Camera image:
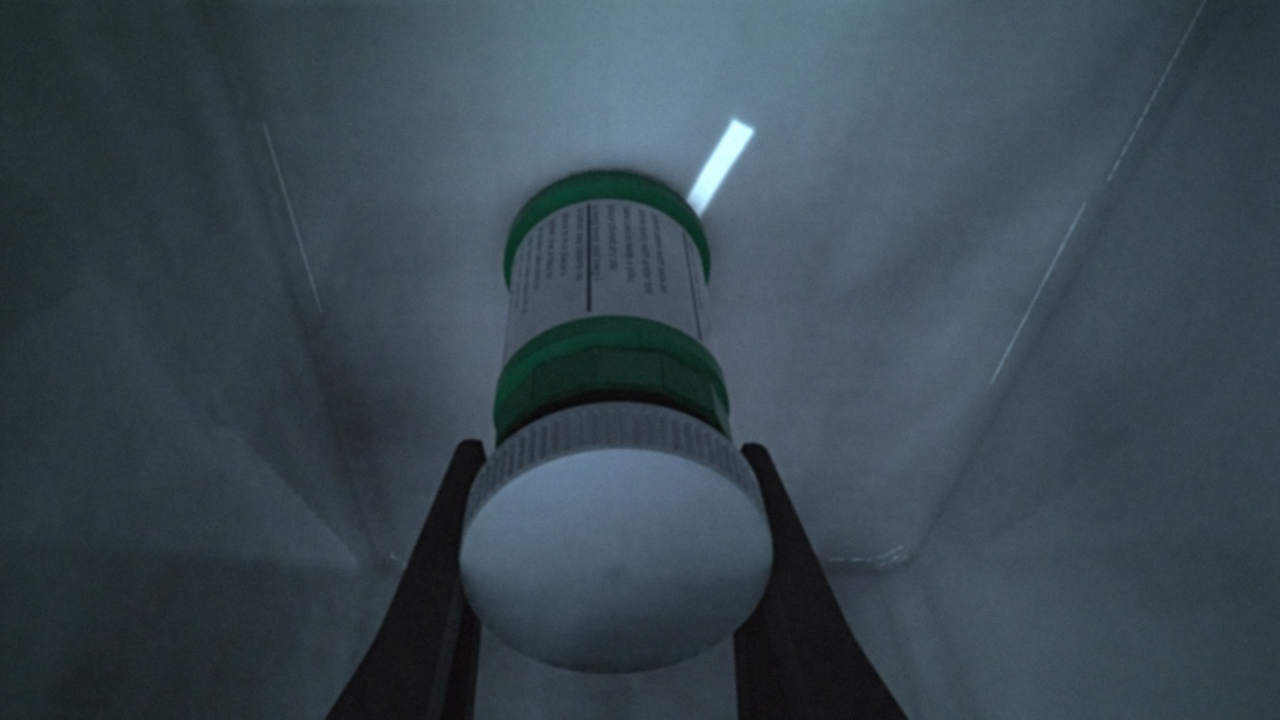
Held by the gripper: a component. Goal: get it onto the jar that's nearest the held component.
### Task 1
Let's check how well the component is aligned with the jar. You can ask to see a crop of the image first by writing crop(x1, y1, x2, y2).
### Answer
crop(400, 210, 910, 720)
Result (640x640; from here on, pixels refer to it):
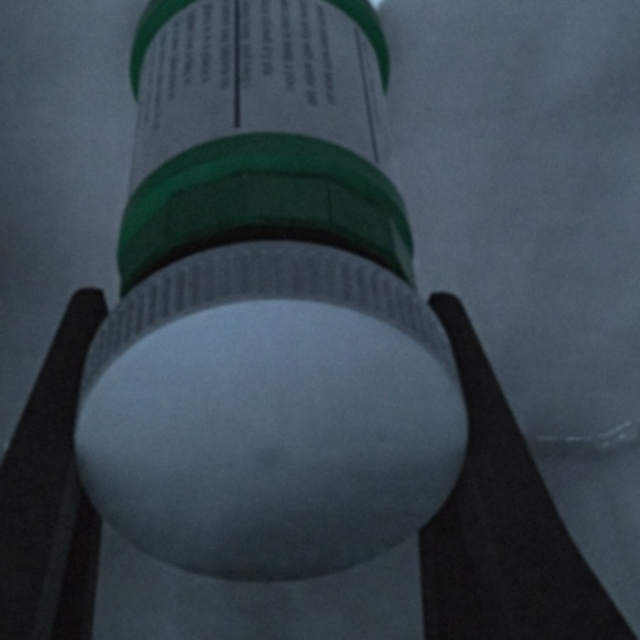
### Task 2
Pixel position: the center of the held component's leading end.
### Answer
[270, 395]
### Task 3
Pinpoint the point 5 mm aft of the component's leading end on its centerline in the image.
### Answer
[272, 427]
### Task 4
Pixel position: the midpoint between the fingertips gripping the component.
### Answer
[266, 305]
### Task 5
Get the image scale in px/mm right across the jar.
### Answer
8.6
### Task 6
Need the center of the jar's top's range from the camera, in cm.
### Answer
11.5 cm
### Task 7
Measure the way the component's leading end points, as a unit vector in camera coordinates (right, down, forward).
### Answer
[-0.05, -0.51, 0.86]
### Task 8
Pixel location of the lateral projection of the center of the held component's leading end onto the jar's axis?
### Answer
[270, 386]
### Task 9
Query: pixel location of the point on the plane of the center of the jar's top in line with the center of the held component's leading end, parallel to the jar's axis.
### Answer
[268, 328]
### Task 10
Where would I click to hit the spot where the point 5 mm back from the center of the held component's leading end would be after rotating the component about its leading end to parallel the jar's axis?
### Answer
[272, 434]
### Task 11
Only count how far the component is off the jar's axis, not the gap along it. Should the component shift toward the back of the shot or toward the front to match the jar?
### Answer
Toward the front
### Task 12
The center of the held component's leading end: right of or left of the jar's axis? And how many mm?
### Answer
0.0 mm
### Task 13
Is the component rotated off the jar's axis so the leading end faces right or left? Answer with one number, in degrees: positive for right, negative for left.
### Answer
0
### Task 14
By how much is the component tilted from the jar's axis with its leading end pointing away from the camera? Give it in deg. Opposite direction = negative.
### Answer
13
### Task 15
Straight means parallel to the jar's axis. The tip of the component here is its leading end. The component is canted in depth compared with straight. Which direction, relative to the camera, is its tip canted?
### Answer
Away from the camera
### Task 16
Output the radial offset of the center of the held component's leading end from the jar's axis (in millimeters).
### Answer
1.7
